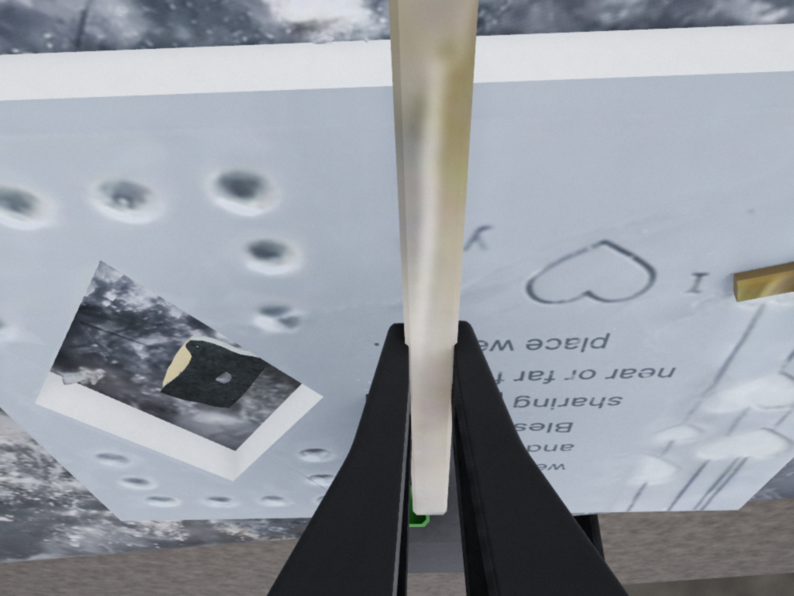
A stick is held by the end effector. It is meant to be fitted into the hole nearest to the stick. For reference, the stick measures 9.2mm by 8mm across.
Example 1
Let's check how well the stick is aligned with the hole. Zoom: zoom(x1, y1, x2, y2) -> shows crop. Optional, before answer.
zoom(360, 390, 540, 570)
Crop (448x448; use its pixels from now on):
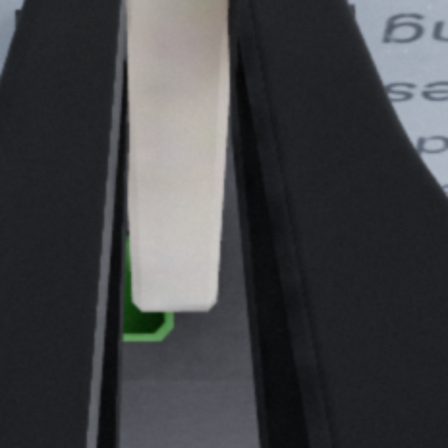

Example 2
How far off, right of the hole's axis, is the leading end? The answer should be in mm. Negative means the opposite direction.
7.0

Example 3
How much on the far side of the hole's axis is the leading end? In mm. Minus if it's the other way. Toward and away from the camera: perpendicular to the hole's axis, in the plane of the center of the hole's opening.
-2.9

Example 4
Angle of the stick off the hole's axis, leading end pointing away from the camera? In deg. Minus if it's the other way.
-0.6
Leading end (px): [174, 275]
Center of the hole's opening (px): [113, 287]
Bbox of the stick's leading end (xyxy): [132, 240, 216, 311]
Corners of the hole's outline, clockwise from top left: [62, 243], [163, 242], [165, 333], [61, 334]
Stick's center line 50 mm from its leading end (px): [175, 73]
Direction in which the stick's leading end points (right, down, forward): [0.03, 0.58, 0.81]
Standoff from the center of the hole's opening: 12.3 mm
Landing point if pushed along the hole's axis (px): [173, 311]
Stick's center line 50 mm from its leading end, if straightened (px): [178, 78]
